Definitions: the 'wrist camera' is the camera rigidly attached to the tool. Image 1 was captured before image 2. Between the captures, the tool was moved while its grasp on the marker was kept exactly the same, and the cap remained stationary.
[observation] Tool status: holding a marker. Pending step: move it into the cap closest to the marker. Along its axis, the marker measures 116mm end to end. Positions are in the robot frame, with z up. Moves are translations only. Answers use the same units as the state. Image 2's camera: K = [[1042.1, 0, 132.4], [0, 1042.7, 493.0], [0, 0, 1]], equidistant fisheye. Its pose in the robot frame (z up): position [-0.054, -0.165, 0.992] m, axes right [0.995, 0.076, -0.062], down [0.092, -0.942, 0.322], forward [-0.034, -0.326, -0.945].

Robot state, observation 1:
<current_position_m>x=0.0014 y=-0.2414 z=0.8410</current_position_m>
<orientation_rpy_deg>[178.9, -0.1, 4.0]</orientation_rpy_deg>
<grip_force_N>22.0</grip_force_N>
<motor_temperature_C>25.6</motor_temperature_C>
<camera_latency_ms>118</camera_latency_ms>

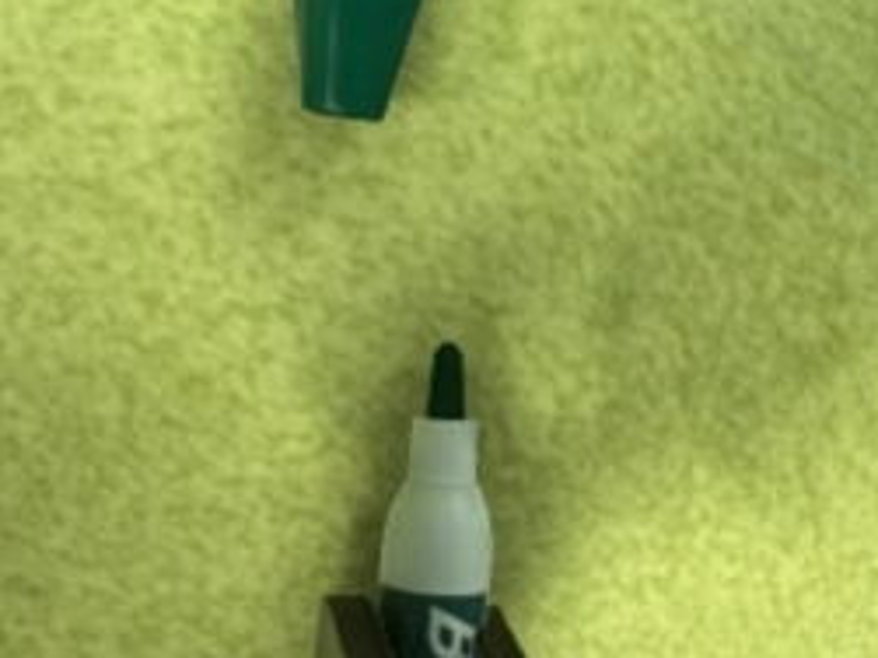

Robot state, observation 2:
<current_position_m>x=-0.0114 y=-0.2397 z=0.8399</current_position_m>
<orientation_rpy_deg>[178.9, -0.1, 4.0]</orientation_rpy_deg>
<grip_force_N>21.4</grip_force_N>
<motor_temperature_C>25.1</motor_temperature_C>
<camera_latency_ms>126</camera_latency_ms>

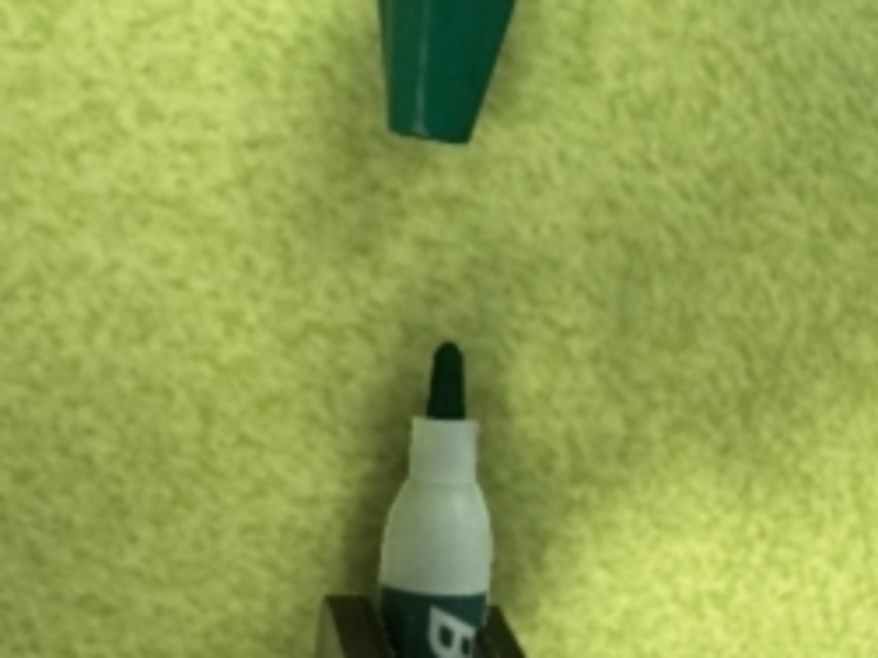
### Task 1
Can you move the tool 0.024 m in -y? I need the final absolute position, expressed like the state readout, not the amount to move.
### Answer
x=-0.0114 y=-0.2637 z=0.8399

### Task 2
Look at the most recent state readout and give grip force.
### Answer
21.4 N
